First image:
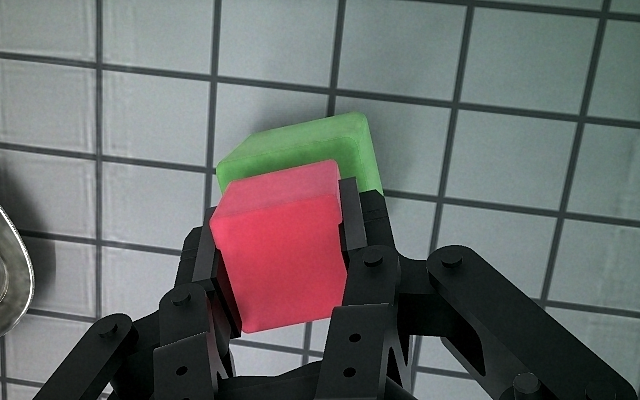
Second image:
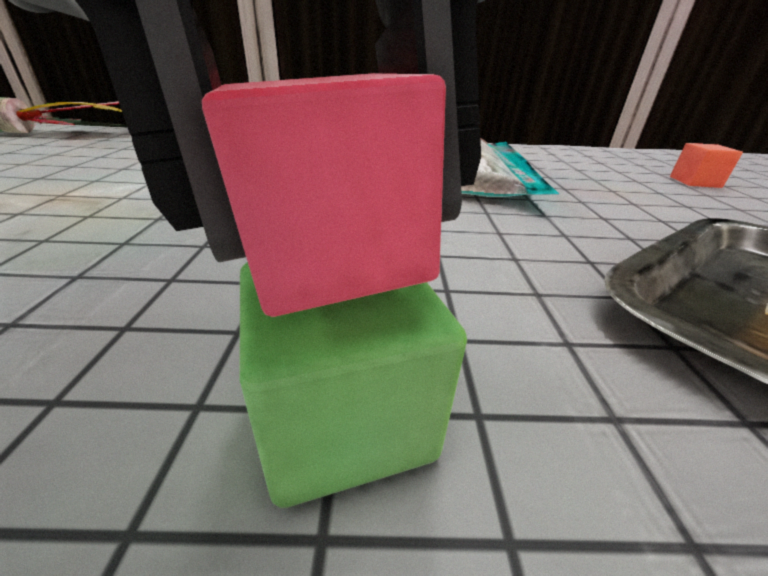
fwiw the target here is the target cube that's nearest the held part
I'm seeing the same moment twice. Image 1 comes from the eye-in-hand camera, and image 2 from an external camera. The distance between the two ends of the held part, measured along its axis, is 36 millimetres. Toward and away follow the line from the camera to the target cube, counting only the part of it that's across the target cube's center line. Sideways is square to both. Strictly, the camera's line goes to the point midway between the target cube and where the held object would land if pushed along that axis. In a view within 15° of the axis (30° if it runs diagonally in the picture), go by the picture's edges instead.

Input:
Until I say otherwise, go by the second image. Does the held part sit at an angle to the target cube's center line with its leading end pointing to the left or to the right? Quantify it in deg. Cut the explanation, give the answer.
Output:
Right, 6°
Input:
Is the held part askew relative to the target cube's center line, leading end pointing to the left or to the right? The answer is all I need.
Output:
Right
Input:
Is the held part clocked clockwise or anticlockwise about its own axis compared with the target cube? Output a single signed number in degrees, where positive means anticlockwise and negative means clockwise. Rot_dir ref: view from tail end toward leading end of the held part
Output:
0
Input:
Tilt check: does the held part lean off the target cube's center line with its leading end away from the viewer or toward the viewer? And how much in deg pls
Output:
Toward, 2°
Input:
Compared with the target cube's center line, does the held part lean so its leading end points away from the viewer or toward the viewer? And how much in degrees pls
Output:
Toward, 2°
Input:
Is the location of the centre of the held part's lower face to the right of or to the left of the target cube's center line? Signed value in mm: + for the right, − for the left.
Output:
0
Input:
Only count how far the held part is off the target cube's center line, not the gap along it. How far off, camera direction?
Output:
3 mm too close to the camera.
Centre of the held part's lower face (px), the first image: (295, 221)
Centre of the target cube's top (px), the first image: (299, 219)
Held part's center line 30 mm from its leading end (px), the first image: (288, 258)
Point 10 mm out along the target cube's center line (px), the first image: (294, 229)
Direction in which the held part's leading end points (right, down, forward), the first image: [0.03, -0.32, 0.95]
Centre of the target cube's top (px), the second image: (341, 290)
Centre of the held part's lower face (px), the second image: (339, 260)
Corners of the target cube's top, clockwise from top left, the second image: (241, 258), (397, 241), (469, 331), (242, 376)
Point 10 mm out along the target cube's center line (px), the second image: (340, 255)
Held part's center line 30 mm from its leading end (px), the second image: (319, 119)
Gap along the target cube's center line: 10 mm
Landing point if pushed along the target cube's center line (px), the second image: (340, 296)
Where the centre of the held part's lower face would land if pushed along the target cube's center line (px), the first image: (299, 211)
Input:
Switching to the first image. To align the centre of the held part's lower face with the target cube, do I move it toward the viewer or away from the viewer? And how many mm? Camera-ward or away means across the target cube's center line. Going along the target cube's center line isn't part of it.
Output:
Away, 2 mm
